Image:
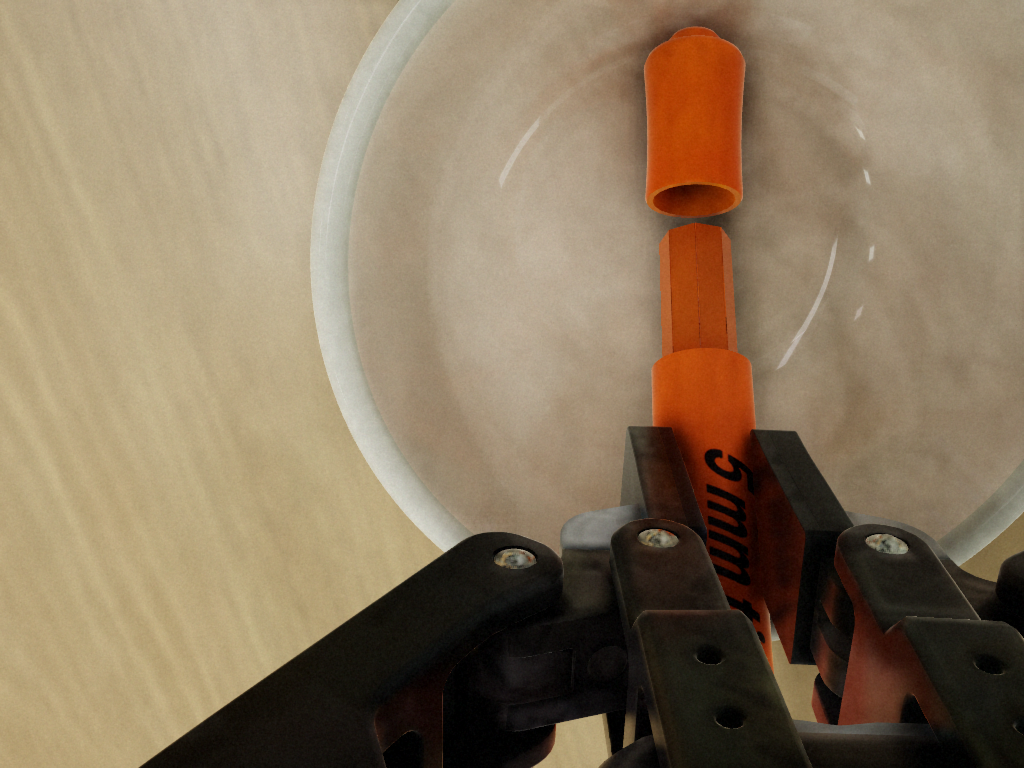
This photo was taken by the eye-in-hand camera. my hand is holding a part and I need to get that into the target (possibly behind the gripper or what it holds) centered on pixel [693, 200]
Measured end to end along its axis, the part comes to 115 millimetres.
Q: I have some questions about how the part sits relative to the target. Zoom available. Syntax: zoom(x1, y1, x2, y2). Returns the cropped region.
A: zoom(500, 80, 910, 490)
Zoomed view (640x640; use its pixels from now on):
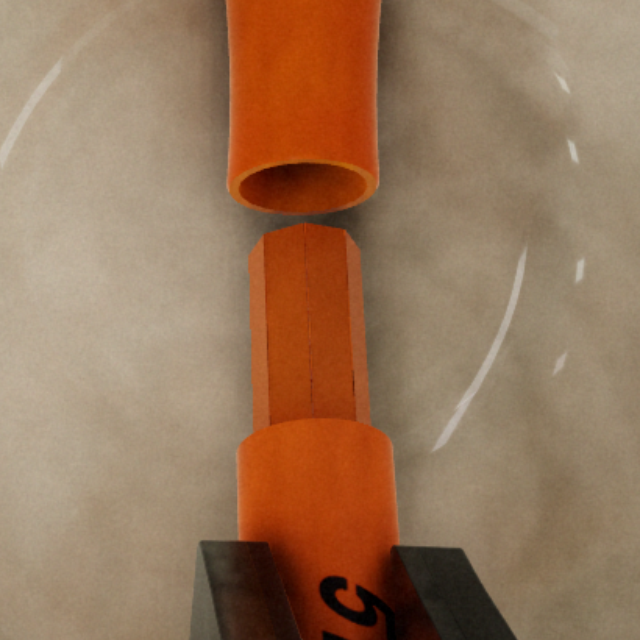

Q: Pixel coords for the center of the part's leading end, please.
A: (303, 253)

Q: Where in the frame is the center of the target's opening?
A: (302, 188)

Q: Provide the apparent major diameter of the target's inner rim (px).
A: 128 px

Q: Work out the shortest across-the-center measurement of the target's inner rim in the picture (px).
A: 49 px

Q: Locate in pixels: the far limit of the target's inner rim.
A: (302, 212)

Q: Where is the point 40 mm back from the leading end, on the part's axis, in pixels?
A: (318, 556)

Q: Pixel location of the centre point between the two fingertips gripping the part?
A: (321, 628)

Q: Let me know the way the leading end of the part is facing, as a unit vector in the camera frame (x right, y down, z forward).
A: [0.04, -0.91, 0.41]

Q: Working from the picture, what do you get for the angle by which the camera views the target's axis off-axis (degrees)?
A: 68 deg

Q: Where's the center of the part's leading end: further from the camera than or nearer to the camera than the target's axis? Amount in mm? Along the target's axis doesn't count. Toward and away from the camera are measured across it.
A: further, 10 mm

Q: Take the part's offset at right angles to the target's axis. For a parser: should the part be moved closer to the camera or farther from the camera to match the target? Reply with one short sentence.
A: It should be moved closer to the camera.

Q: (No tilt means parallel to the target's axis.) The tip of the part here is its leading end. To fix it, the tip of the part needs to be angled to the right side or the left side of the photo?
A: It needs to be angled to the right side.

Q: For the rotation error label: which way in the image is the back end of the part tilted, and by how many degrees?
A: Right, 2°

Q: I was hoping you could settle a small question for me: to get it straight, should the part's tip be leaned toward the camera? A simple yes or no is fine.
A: Yes

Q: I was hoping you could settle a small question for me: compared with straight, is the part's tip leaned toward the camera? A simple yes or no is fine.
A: No

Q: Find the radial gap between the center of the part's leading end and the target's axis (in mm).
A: 10 mm

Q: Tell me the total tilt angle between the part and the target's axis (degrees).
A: 12 deg
